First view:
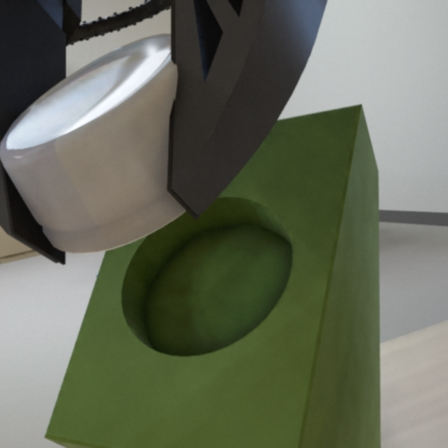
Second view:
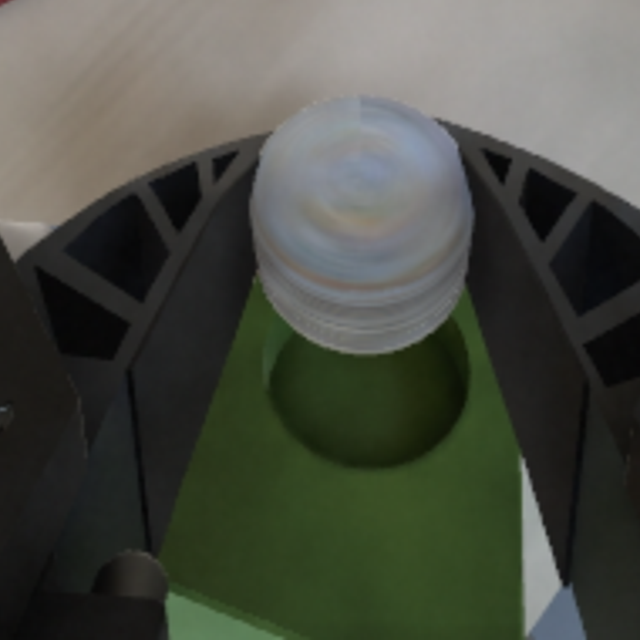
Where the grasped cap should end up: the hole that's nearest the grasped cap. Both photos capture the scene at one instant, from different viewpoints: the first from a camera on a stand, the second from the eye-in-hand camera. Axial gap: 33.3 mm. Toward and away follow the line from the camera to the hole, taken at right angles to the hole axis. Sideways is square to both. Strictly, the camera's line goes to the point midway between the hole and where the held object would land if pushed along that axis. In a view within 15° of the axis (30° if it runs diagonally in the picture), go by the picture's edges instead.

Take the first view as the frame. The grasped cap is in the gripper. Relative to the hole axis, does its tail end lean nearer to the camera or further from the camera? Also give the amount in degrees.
further, 15°
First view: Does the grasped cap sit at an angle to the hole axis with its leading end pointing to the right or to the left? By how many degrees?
left, 9°
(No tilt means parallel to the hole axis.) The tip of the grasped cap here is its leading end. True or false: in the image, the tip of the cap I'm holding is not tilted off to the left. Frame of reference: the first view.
False
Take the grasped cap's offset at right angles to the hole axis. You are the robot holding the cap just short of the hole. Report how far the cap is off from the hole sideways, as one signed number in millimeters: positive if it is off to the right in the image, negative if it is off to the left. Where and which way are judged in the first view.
+0.7 mm
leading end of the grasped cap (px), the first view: (135, 186)
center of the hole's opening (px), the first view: (199, 272)
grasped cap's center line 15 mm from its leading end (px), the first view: (99, 120)
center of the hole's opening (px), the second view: (365, 352)
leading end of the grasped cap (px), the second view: (361, 237)
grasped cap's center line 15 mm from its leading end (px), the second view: (360, 195)
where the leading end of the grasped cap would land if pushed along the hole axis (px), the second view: (362, 354)
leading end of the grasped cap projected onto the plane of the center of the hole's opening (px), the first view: (201, 270)
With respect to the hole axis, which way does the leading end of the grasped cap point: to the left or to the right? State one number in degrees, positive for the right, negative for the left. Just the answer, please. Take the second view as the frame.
0
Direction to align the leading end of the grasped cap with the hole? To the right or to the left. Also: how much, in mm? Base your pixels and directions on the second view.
right, 0.5 mm
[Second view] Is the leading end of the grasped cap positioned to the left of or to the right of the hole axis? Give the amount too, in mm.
left, 0.5 mm
